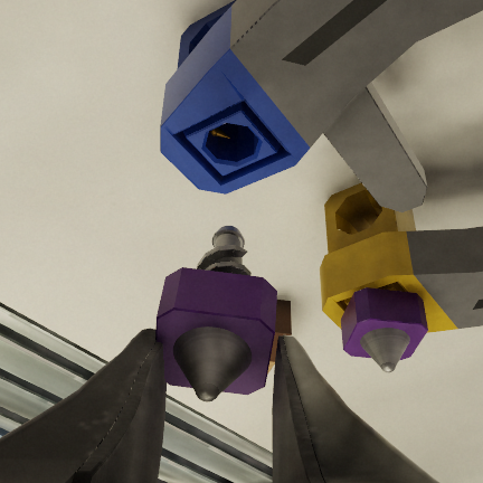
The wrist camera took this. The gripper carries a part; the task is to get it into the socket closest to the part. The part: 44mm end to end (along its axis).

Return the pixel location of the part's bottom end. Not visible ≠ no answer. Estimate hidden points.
[229, 234]
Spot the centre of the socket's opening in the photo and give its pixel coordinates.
[231, 145]
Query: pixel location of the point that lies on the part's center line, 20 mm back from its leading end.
[220, 299]
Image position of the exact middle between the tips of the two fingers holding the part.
[213, 322]
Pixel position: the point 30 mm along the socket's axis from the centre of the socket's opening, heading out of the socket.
[228, 245]
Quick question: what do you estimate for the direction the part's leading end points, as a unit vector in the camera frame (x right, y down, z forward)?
[0.08, -0.61, 0.79]
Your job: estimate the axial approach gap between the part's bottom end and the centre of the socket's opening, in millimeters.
24.5 mm
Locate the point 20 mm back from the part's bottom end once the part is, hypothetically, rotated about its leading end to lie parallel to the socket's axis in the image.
[226, 311]
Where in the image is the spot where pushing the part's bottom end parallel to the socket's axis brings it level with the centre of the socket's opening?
[232, 154]
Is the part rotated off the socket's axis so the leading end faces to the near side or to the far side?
far side
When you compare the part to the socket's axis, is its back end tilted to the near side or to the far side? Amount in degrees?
near side, 11 degrees
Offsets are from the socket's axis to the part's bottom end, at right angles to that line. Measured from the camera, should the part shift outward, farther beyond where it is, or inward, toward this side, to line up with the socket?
Inward
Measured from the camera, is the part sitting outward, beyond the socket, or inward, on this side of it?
Outward
